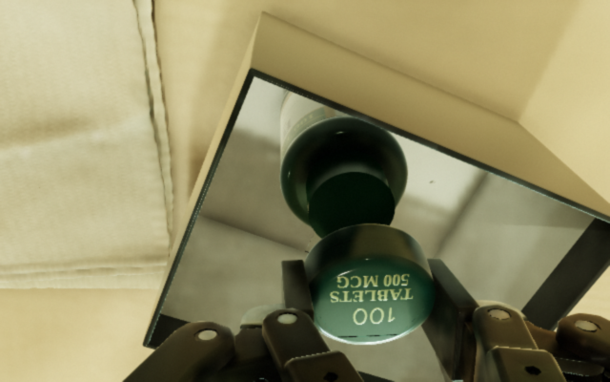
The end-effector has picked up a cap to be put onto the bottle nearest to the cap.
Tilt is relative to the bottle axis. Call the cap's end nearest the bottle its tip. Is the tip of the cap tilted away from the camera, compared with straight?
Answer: No

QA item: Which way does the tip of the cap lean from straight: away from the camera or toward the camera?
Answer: The tip leans 9° toward the camera.

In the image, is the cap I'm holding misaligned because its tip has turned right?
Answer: Yes

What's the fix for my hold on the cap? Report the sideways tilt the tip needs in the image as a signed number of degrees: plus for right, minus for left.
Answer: -3°

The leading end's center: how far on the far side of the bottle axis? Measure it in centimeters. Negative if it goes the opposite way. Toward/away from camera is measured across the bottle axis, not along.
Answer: 0.78

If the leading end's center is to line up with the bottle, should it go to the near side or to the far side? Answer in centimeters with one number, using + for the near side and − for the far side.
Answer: 0.78

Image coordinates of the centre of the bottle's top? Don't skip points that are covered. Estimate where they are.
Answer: [351, 211]

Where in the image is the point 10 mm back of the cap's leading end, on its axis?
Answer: [368, 292]

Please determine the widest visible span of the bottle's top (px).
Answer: 88

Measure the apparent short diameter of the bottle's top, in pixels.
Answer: 74

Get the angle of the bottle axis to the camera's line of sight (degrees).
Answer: 31

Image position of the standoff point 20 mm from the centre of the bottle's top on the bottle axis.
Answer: [359, 242]

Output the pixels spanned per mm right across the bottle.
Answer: 2.8

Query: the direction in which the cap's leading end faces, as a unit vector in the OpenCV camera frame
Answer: [-0.02, -0.61, 0.79]

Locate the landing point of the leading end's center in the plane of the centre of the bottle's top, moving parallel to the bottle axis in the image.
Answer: [355, 229]

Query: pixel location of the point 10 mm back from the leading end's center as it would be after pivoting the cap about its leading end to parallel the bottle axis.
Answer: [369, 288]
